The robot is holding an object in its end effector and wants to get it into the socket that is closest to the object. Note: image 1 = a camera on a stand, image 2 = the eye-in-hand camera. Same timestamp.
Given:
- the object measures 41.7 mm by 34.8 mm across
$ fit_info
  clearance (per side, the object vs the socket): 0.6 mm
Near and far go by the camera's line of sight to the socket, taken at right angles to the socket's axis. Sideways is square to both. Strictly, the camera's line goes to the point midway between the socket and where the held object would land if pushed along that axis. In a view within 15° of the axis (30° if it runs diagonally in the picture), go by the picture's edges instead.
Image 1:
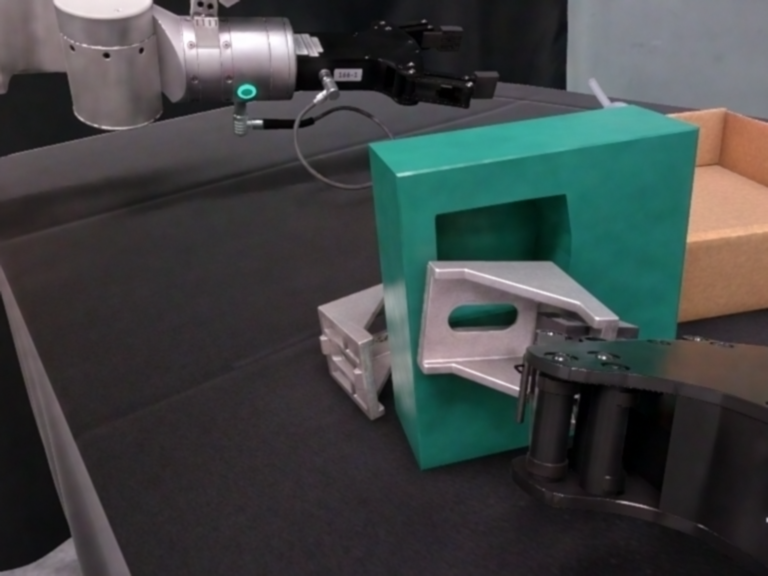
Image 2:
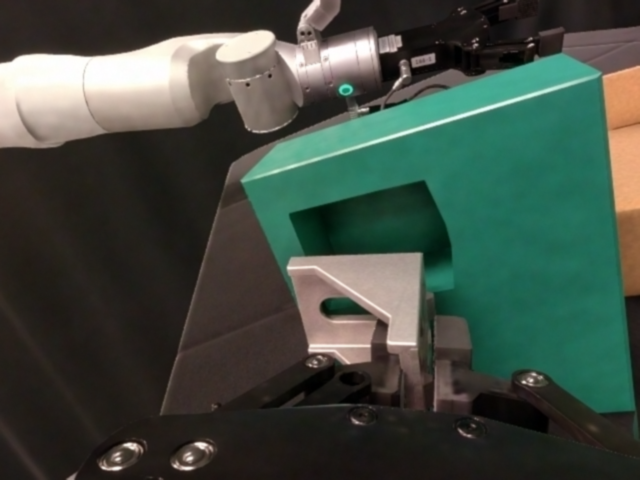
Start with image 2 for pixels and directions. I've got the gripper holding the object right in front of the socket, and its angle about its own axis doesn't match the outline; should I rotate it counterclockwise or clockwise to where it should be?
Rotate it 9° counterclockwise.
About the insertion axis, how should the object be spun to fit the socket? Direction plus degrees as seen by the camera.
CCW 9°
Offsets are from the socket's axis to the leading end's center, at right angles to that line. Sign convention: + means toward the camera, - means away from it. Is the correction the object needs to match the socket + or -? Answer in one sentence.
The correction is +.
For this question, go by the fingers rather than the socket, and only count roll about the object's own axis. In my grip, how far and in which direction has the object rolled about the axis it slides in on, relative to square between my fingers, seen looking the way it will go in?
5° counterclockwise
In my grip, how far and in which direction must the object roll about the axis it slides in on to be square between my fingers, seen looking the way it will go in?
5° clockwise
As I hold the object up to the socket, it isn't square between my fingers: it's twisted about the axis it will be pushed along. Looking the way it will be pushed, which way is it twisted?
Counterclockwise
